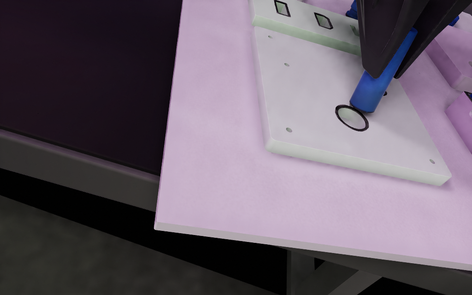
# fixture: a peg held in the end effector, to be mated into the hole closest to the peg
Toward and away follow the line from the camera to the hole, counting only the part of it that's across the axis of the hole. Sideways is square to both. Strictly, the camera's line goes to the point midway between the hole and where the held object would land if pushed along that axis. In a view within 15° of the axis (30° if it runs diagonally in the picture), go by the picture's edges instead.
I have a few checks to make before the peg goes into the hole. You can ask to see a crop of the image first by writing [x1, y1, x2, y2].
[310, 60, 410, 160]
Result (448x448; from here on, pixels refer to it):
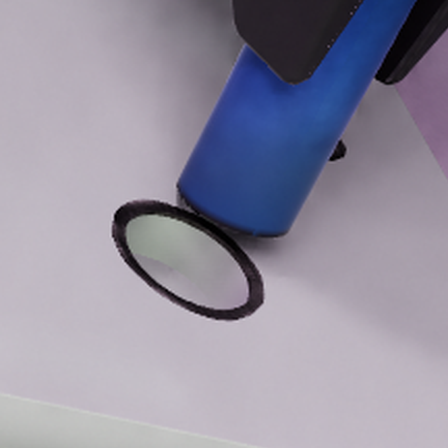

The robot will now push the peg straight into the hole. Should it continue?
Not yet. Swing the peg's rear end 8.9 degrees to the right and 5.5 degrees toward the viewer, pivoting on its lower end. Shift the peg 13 mm toward the viewer. Then push it straight in.

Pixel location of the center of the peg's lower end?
[231, 208]

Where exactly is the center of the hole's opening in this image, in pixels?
[188, 259]

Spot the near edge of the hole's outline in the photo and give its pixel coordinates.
[166, 289]

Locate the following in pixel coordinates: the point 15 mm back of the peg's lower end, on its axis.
[282, 110]

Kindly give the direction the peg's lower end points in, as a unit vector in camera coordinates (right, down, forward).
[-0.24, 0.78, 0.57]

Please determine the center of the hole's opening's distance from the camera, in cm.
22.6 cm

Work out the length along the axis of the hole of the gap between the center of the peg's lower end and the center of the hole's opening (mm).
2 mm

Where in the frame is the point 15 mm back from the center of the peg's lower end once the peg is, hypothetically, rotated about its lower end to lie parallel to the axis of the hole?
[296, 122]

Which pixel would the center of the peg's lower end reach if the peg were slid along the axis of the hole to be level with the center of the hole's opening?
[222, 220]

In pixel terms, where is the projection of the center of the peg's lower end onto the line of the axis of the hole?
[198, 246]
